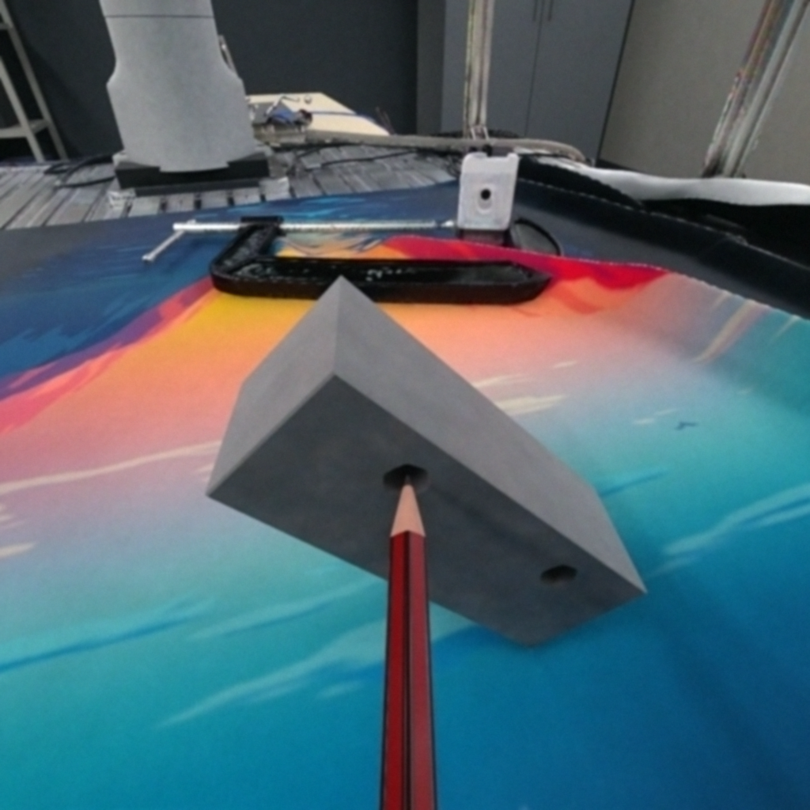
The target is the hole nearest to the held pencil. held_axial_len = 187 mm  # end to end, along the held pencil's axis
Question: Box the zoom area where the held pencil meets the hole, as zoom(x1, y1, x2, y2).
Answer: zoom(290, 390, 510, 610)
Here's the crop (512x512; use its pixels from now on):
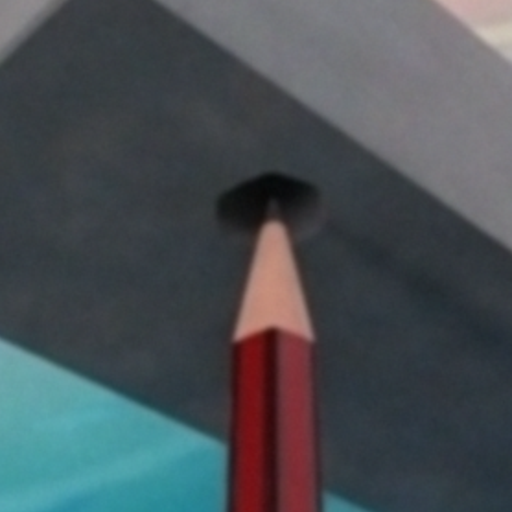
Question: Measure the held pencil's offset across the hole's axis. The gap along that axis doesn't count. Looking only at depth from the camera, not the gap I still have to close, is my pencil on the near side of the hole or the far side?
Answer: It's on the near side.
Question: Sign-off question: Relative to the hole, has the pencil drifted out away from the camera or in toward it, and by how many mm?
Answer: In toward the camera, 4.1 mm
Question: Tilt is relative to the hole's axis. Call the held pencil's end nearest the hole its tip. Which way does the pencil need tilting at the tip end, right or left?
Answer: Left
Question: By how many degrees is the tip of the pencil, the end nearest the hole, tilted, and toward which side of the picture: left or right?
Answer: 3.9° to the right
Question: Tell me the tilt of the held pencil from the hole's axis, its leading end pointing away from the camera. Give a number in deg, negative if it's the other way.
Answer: 6.8
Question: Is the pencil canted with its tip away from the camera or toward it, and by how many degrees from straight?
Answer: Tip away from the camera, 6.8°
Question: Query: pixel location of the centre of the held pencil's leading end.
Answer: (273, 199)
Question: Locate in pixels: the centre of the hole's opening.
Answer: (270, 213)
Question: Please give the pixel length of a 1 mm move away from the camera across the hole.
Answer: 7.0
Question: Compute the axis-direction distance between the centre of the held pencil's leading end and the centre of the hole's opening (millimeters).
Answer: 2.1 mm
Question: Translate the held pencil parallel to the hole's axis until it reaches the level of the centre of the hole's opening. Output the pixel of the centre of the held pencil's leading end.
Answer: (271, 183)
